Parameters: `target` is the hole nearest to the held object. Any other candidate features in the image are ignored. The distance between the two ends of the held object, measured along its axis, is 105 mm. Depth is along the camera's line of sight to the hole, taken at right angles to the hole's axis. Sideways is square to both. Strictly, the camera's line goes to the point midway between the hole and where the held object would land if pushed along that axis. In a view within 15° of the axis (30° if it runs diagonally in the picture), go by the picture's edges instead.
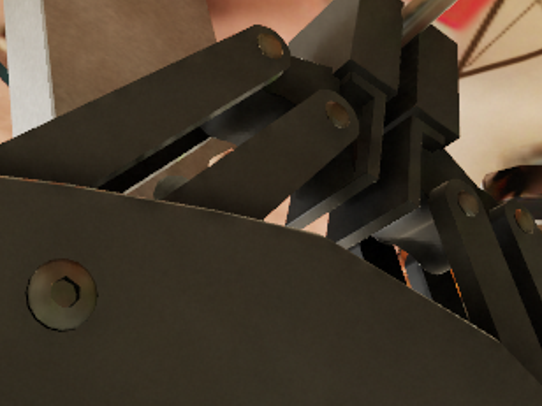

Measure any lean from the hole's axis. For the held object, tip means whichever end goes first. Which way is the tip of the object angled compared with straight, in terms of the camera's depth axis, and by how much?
Toward the camera, 7.2°

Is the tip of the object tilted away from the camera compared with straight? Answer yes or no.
no

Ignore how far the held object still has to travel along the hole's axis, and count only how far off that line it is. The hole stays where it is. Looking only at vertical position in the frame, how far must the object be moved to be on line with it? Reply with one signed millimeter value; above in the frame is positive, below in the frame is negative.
+3.4 mm

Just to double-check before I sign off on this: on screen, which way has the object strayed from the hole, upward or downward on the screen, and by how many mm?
Downward, 3.4 mm

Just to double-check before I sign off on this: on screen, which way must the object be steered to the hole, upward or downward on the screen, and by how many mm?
Upward, 3.4 mm

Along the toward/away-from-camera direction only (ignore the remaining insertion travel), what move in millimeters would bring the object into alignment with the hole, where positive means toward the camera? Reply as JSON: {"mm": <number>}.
{"mm": 2.0}
